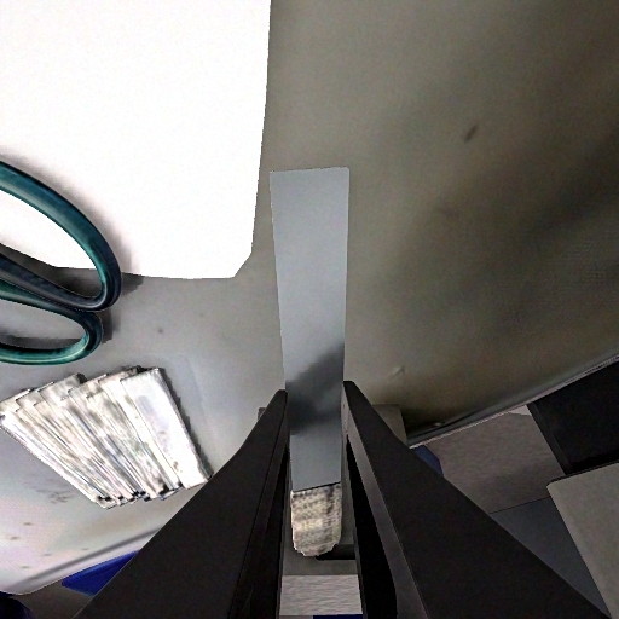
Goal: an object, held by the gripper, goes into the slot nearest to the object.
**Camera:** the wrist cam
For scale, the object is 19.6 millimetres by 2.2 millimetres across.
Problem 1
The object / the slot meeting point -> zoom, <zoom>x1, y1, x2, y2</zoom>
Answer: <zoom>210, 420, 380, 590</zoom>
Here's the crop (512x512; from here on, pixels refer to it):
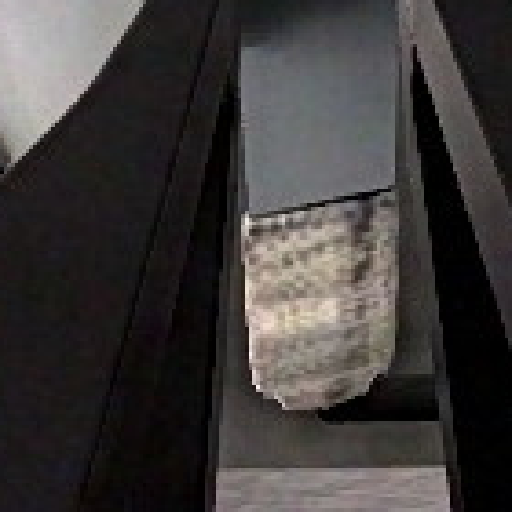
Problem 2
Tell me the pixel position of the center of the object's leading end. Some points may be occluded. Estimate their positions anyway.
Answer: [325, 398]
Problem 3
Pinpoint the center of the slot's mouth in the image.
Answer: [400, 398]
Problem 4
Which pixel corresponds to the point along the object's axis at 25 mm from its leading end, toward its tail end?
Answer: [322, 292]
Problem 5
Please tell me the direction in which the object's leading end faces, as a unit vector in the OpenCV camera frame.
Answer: [0.02, 0.86, 0.51]
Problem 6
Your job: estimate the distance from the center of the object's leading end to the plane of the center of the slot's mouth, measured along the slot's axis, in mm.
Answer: 0.5
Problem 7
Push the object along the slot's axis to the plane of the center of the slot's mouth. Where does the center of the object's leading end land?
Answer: [325, 399]
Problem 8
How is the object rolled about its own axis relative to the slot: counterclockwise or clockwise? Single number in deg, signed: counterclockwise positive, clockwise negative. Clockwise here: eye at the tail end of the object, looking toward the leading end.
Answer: 12
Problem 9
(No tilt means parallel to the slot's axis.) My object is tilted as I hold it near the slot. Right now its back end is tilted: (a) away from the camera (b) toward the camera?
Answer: a
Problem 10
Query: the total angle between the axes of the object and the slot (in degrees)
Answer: 8
